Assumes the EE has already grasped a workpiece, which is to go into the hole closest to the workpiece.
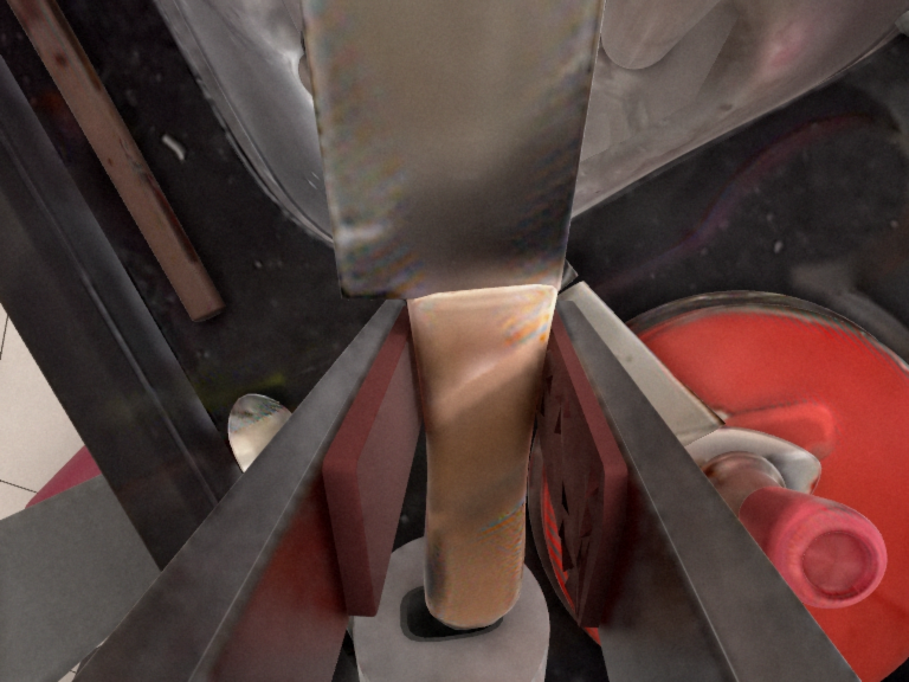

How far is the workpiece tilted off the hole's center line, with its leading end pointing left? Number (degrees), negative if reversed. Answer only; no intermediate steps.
0
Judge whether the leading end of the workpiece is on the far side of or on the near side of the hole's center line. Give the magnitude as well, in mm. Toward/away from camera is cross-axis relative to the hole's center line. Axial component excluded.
Near side, 2.9 mm
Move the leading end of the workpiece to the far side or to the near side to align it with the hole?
Far side
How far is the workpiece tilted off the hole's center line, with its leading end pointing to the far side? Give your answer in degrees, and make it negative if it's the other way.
14
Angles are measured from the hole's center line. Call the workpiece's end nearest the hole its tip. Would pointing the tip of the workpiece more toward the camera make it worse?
No
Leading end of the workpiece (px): [471, 605]
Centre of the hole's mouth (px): [451, 608]
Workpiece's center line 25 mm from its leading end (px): [471, 567]
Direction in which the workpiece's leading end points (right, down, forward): [0.02, 0.79, 0.61]
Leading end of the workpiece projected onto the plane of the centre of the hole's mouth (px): [470, 617]
